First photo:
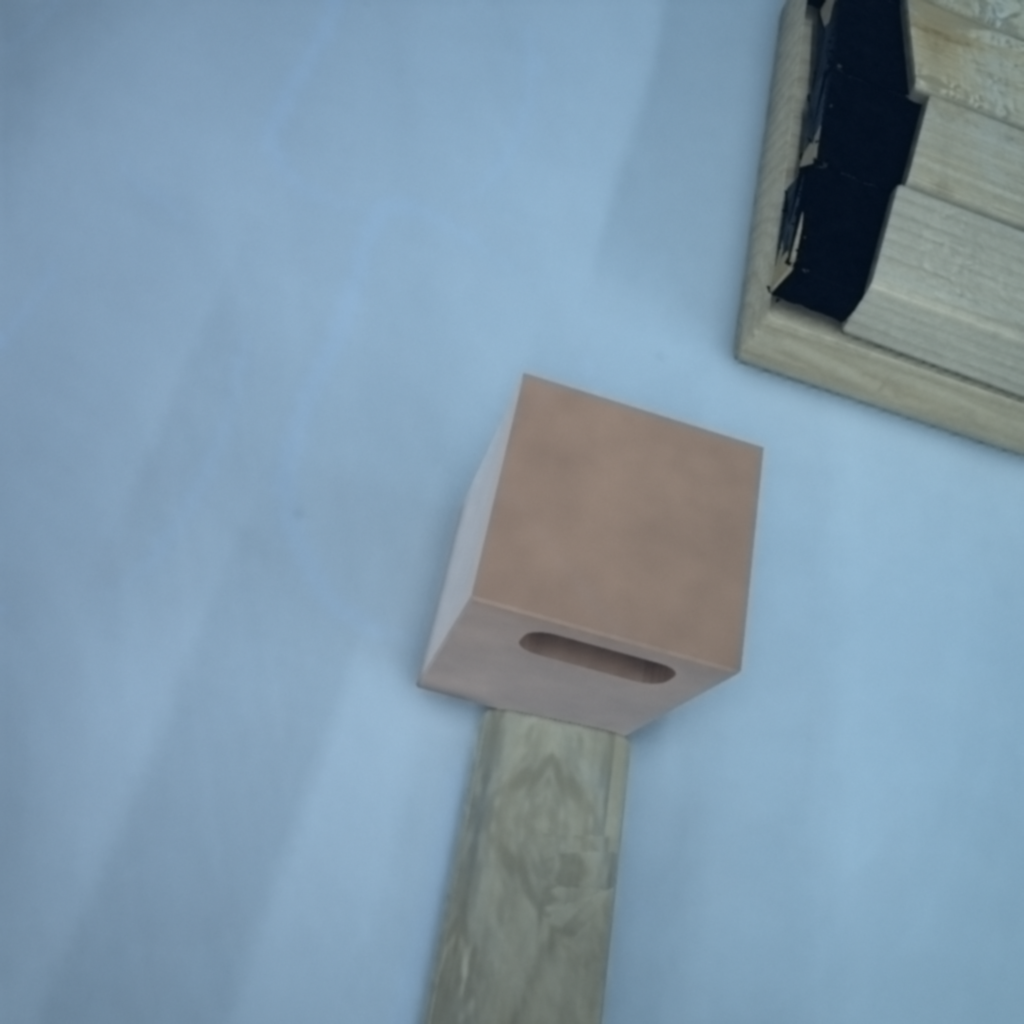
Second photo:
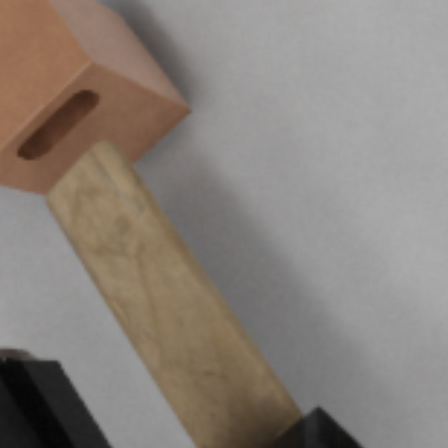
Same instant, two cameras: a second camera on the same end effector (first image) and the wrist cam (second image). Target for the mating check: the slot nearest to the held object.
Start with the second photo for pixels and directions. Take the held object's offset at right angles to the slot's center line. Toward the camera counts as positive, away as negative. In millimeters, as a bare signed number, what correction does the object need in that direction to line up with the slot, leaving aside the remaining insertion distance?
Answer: 5.3

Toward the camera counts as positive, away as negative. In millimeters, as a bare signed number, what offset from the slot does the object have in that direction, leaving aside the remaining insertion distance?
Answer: -5.3

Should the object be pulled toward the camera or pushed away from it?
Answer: pulled

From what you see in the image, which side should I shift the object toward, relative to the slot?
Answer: The right

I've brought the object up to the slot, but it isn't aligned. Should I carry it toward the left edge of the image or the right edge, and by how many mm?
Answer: The right edge, 1.9 mm

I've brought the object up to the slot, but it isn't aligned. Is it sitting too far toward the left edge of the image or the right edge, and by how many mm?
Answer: The left edge, 1.9 mm

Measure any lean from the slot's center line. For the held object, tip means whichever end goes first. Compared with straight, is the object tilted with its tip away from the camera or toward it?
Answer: It's tilted with its tip away from the camera.

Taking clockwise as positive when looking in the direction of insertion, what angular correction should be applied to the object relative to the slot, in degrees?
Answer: 6°

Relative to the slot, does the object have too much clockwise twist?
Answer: No.

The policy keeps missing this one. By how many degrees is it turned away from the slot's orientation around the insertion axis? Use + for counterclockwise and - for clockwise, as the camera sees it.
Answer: 6°
